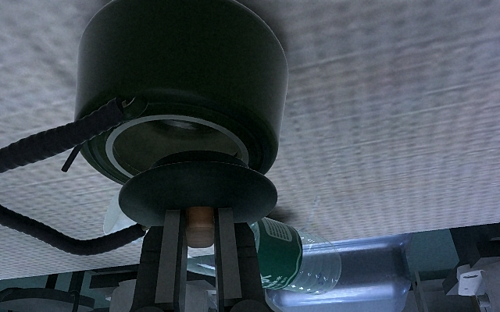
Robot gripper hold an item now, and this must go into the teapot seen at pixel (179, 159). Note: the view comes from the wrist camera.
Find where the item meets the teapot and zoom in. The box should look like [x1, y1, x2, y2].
[70, 0, 350, 280]
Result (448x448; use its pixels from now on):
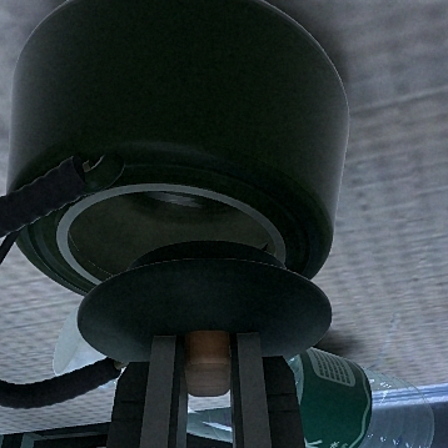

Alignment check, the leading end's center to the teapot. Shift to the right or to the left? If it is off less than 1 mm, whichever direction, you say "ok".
left

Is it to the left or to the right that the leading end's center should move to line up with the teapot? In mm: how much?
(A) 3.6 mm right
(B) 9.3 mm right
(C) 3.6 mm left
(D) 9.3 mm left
D

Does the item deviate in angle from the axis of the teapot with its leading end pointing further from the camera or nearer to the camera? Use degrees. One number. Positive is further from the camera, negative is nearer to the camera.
-1
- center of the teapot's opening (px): (174, 254)
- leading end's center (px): (208, 283)
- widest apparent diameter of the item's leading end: 166 px
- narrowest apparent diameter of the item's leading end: 79 px
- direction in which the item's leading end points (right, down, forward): [-0.07, -0.85, 0.52]
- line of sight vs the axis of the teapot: 58°
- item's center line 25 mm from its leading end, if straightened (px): (201, 376)
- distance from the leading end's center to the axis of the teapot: 9.4 mm
